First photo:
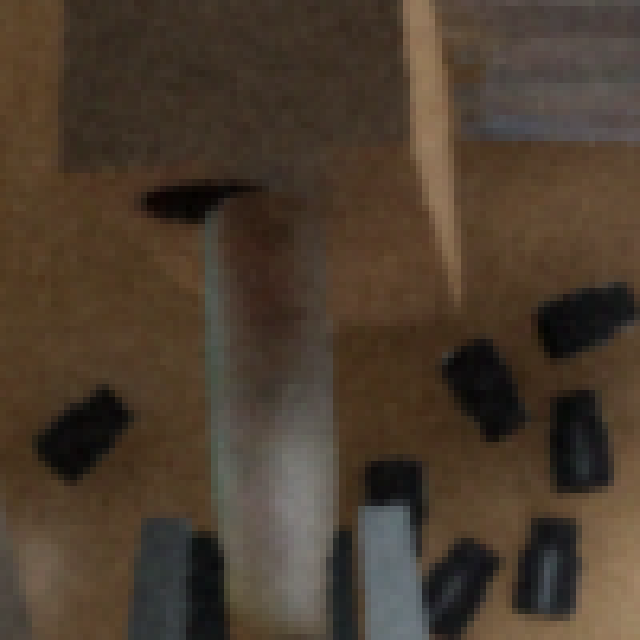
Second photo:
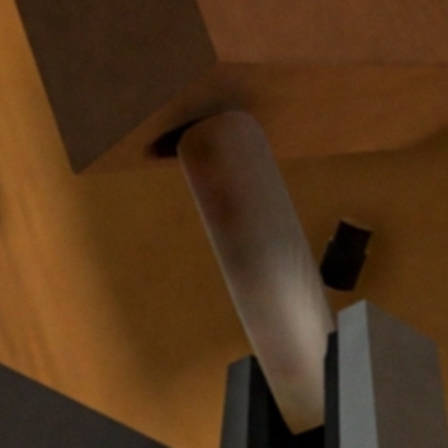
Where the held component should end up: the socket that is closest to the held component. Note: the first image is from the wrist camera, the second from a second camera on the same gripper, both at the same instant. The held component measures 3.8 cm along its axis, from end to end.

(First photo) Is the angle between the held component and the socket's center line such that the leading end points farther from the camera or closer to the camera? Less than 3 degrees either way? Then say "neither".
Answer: neither
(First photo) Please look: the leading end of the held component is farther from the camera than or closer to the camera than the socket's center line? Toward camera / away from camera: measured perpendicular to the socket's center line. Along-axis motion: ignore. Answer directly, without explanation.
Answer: closer
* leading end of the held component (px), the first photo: (263, 204)
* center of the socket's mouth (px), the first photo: (207, 203)
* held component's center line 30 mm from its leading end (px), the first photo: (277, 546)
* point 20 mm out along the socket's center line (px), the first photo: (212, 423)
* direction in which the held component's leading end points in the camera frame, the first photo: [-0.04, -0.96, 0.29]
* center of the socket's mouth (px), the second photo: (195, 137)
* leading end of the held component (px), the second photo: (213, 126)
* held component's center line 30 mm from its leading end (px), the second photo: (303, 356)
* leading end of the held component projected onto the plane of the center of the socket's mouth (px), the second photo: (211, 118)
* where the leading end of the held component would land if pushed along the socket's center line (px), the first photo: (263, 193)
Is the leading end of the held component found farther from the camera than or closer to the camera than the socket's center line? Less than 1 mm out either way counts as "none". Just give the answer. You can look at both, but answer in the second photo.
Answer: closer
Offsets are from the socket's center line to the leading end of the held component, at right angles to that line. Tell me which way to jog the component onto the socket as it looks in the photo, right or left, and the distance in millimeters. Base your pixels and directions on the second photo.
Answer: Left, 2.6 millimeters
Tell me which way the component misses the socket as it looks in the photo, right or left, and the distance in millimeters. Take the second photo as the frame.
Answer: Right, 2.6 millimeters
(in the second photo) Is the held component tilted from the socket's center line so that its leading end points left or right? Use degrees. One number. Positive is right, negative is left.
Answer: -1
